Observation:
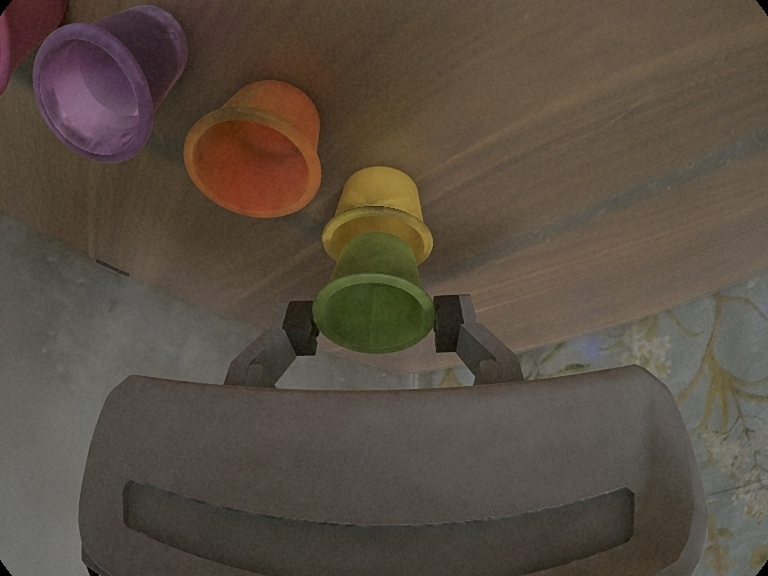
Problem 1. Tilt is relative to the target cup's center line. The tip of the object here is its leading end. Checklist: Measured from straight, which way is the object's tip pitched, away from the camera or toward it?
The tip is pitched 18° away from the camera.
